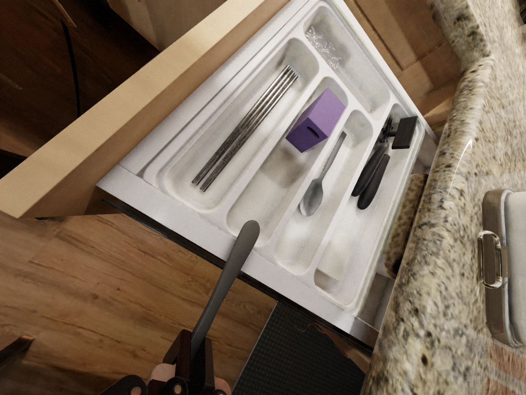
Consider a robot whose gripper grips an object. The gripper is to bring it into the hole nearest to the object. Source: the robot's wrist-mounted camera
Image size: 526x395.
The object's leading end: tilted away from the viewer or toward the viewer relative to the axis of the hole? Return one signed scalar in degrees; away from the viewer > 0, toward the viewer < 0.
12
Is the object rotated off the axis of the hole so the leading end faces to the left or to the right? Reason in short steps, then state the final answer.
Leading end at (256, 221)
50 mm back along its center line: (231, 268)
If it were straight, that would be at (228, 265)
The difference has a component of 4.3 px to the right
At about 1.08 px/mm, that's 4.3 / 1.08 = 4.0 mm
Its back end leans asin(4.0 / 50) = 5° that way, so its leading end points to the left
So: Left
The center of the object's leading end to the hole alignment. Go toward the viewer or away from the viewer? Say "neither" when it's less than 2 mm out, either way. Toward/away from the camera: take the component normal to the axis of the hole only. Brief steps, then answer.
Leading end at (256, 221), hole at (313, 132)
Gap along the axis ≈ 130.6 mm
Pushed straight in, it lands at (310, 133)
Its miss has a component of 2.4 px away from the viewer
Scale that way ≈ 0.61 px/mm
Offset = 2.4 / 0.61 = 3.9 mm
So: Toward
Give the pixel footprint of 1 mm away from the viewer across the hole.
0.6
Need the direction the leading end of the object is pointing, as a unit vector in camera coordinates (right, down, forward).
[0.42, -0.78, 0.46]
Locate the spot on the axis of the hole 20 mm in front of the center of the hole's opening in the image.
(305, 143)
